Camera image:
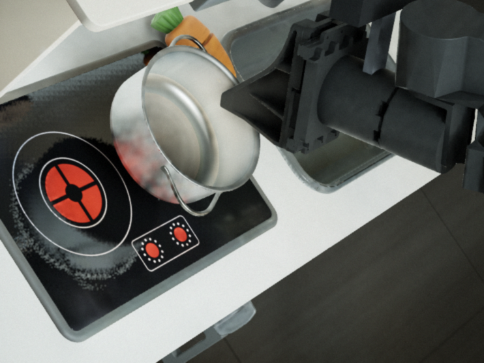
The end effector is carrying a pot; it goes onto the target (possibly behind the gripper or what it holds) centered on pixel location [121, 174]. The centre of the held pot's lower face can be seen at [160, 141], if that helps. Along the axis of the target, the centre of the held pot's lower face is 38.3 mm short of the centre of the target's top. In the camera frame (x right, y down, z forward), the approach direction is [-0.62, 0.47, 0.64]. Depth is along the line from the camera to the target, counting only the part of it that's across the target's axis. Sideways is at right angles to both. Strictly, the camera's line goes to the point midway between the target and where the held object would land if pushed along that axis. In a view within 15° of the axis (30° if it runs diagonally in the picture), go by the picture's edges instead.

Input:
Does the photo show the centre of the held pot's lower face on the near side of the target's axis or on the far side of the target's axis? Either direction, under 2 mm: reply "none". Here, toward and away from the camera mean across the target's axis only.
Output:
far side
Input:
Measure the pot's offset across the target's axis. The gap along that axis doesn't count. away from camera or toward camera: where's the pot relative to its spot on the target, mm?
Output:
away from camera, 18 mm
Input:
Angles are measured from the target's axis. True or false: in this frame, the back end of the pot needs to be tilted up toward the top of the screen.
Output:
True
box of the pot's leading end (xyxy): [110, 84, 206, 200]
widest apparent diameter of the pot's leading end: 124 px
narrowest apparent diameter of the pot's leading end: 84 px
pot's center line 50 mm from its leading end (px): [201, 118]
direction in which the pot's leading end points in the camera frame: [-0.68, 0.34, 0.65]
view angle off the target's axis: 46 degrees
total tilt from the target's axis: 8 degrees
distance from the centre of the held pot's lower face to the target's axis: 18 mm
